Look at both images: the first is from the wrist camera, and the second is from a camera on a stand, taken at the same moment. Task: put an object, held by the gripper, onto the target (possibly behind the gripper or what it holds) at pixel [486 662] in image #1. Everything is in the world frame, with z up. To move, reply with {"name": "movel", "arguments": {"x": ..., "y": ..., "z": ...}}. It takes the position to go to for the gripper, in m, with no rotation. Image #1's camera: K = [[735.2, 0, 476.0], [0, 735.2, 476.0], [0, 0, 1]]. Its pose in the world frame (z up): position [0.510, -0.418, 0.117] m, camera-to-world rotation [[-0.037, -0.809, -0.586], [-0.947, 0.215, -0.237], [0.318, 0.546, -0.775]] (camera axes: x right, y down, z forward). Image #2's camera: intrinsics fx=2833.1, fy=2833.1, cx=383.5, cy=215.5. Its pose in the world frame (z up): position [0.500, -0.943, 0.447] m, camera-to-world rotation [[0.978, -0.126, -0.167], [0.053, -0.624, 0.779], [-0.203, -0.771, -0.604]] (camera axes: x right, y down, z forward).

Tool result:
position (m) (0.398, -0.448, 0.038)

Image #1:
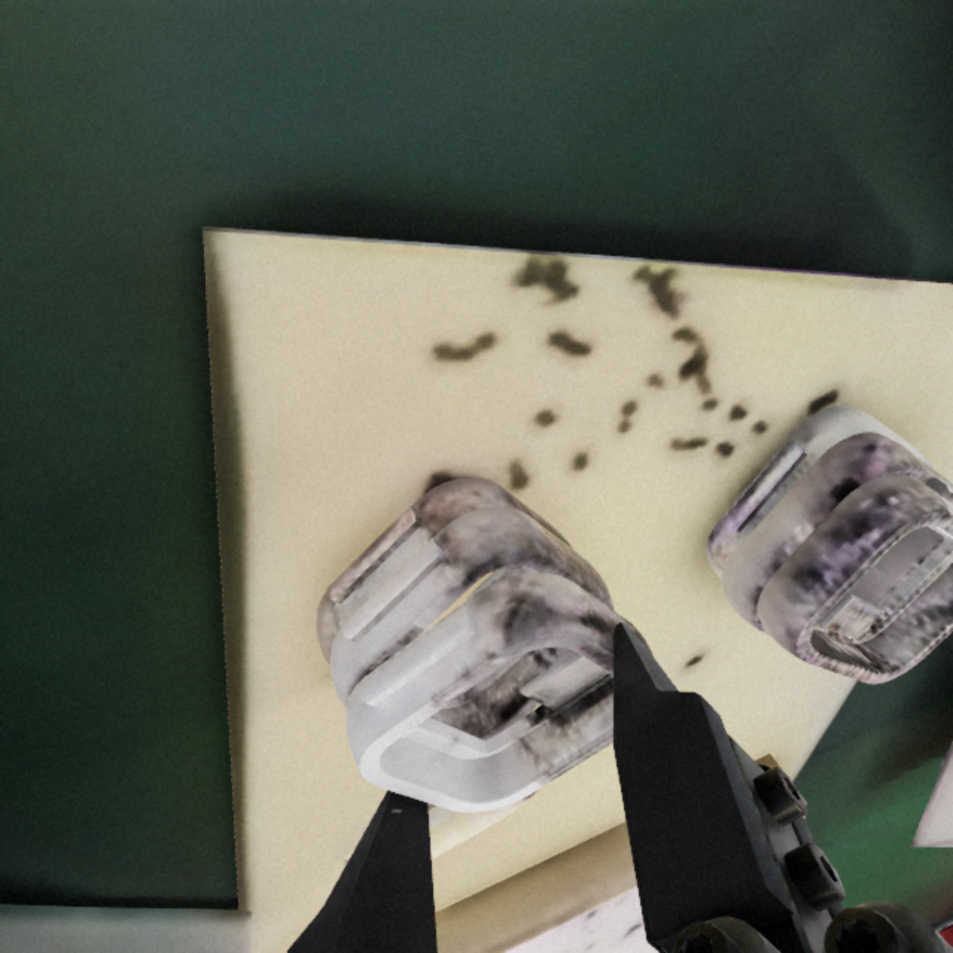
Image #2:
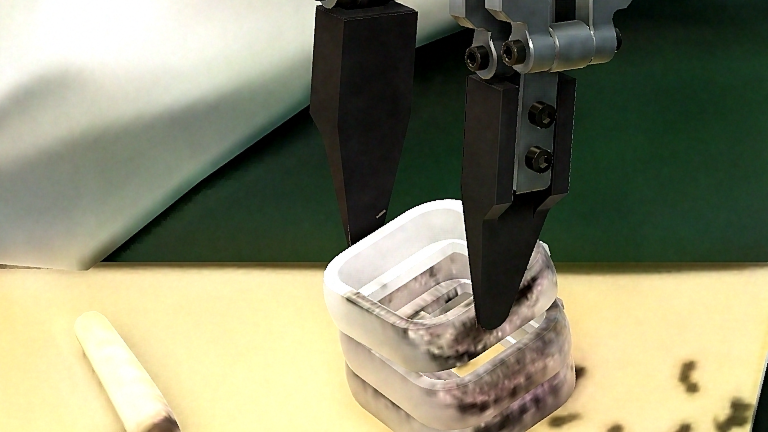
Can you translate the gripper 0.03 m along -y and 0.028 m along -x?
{"name": "movel", "arguments": {"x": 0.370, "y": -0.478, "z": 0.038}}
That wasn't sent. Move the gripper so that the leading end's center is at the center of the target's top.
{"name": "movel", "arguments": {"x": 0.398, "y": -0.447, "z": 0.034}}
